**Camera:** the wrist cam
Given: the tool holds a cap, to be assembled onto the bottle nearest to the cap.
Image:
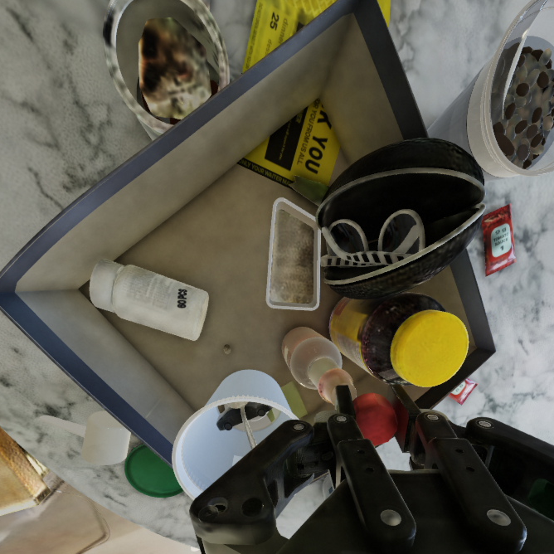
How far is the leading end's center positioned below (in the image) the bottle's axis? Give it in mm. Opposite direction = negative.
-3.1
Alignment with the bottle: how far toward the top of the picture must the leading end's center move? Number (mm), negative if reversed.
-3.1
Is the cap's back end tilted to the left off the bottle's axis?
Yes
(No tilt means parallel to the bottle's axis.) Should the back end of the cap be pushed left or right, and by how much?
Right, 10°
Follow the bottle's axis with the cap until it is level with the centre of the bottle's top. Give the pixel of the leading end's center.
(348, 391)
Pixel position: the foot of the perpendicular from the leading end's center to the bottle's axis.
(363, 418)
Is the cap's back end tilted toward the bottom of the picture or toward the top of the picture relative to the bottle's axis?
Down
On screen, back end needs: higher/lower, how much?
Higher, 5°
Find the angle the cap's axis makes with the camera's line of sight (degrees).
31°
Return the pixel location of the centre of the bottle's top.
(343, 395)
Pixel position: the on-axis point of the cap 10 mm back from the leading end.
(372, 422)
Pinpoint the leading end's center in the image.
(368, 413)
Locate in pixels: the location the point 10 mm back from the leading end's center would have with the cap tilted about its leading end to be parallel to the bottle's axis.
(376, 420)
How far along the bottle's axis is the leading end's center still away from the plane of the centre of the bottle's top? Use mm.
37.1 mm
